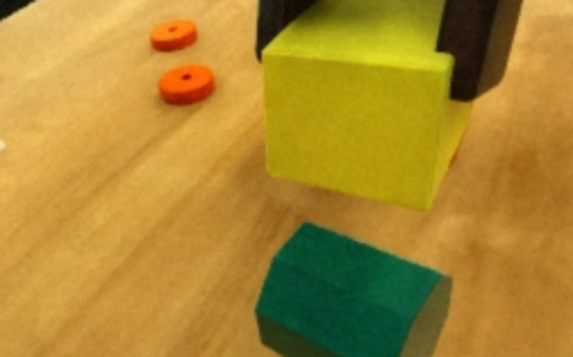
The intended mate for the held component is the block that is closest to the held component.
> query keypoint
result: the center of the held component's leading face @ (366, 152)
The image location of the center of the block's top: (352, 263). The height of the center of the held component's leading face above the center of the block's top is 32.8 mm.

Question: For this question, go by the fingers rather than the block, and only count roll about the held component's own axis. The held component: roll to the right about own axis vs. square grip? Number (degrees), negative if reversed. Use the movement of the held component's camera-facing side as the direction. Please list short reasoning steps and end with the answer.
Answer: Across its bottom, its midline runs from (295, 138) to (449, 168)
Square in the fingers, that would run from (298, 134) to (446, 173)
So it's rolled about 6° to the right
Answer: 6

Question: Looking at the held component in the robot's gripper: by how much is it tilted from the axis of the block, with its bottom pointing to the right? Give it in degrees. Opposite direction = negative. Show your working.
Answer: Bottom at (366, 152)
20 mm back along its center line: (366, 72)
If it were straight, that would be at (367, 71)
The difference has a component of 0.8 px to the left
At about 5.34 px/mm, that's 0.8 / 5.34 = 0.1 mm
Its rear end leans asin(0.1 / 20) = 0° that way
Answer: 0

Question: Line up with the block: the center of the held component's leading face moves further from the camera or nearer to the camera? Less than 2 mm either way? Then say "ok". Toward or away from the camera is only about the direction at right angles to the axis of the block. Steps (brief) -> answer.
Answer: Bottom at (366, 152), block at (352, 263)
Gap along the axis ≈ 32.8 mm
Pushed straight on, it lands at (365, 254)
Its miss has a component of 9.5 px further from the camera
Scale that way ≈ 2.91 px/mm
Offset = 9.5 / 2.91 = 3.3 mm
Answer: nearer

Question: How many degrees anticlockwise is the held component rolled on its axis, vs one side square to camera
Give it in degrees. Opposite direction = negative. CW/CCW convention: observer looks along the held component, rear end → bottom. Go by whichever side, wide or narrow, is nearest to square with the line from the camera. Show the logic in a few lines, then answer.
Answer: Across its bottom, its midline runs from (295, 138) to (449, 168)
Square to the camera, that would run from (288, 153) to (451, 151)
So it's rolled about 20° clockwise
Answer: -20

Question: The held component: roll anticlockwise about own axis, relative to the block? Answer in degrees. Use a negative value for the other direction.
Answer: 8

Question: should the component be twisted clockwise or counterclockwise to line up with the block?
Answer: clockwise
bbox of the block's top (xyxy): [271, 218, 442, 321]
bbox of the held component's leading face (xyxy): [265, 105, 468, 215]
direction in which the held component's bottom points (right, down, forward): [0.21, 0.77, 0.60]
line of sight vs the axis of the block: 42 degrees
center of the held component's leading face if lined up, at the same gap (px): (350, 161)
